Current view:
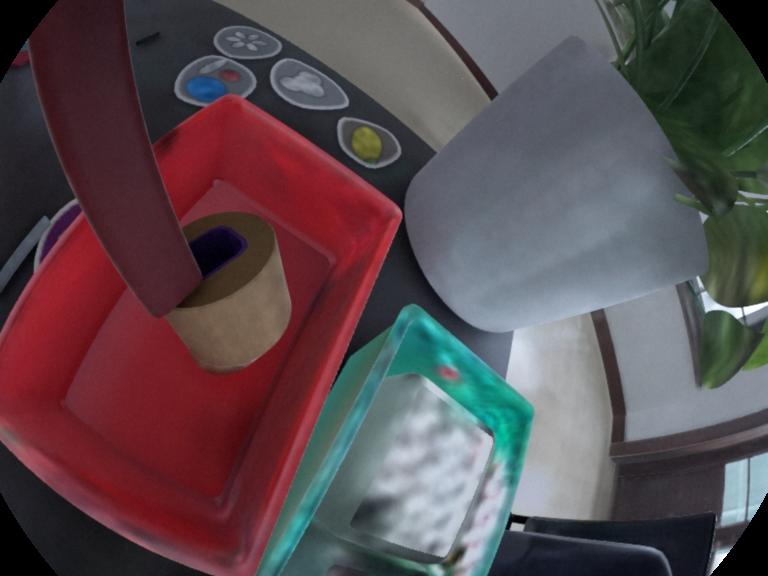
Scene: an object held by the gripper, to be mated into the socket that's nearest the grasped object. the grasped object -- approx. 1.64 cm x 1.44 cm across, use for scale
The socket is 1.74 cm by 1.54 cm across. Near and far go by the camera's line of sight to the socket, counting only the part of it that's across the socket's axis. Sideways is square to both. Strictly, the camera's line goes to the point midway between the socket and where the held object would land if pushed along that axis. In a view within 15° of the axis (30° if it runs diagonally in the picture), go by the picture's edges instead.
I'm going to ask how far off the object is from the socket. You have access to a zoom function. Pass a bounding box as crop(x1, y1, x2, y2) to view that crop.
crop(0, 70, 430, 500)
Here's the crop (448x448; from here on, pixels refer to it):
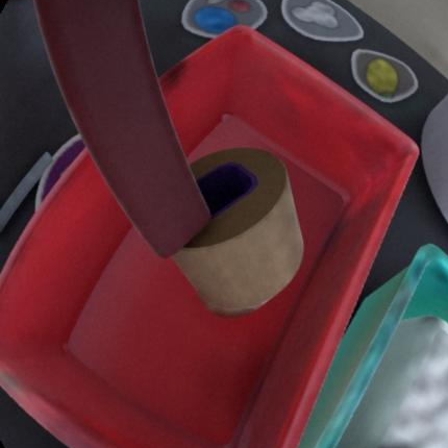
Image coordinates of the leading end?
(176, 225)
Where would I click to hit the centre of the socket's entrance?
(216, 189)
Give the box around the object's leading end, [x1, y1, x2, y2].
[144, 197, 210, 257]
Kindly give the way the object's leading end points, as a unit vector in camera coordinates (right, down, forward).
[-0.08, 0.65, 0.75]
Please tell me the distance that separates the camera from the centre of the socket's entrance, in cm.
8.3 cm
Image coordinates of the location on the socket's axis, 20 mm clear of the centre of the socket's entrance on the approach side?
(191, 120)
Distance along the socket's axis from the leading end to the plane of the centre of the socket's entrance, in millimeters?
1 mm
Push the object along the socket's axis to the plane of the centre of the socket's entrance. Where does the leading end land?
(177, 227)
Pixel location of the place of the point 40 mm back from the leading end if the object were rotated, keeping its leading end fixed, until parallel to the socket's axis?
(104, 60)
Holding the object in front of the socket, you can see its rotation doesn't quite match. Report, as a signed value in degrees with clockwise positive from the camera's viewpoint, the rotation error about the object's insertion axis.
-8.2 degrees
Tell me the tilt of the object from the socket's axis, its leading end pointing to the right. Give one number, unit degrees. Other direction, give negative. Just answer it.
0.8
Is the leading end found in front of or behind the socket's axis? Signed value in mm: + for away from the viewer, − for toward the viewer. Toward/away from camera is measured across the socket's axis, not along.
-6
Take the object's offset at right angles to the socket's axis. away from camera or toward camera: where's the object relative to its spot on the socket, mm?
toward camera, 6 mm
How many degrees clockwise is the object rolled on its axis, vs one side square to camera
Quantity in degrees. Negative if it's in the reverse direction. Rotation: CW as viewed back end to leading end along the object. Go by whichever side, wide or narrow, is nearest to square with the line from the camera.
-9.9
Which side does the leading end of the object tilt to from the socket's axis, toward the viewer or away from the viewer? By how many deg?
Away, 1.3°
